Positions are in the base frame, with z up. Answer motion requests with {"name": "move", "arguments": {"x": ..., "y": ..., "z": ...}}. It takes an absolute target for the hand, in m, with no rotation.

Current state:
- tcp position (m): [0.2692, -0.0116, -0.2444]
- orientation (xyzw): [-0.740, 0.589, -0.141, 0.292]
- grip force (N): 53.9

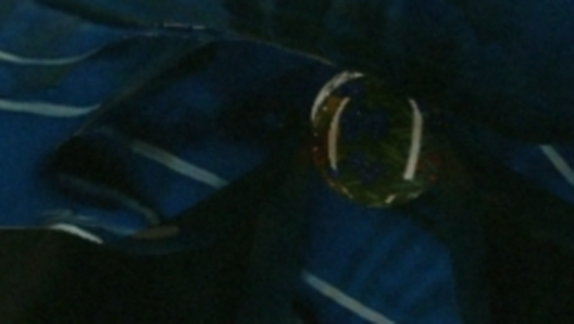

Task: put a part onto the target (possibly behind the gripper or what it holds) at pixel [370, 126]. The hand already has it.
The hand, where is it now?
[0.2692, -0.0116, -0.2444]
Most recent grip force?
53.9 N
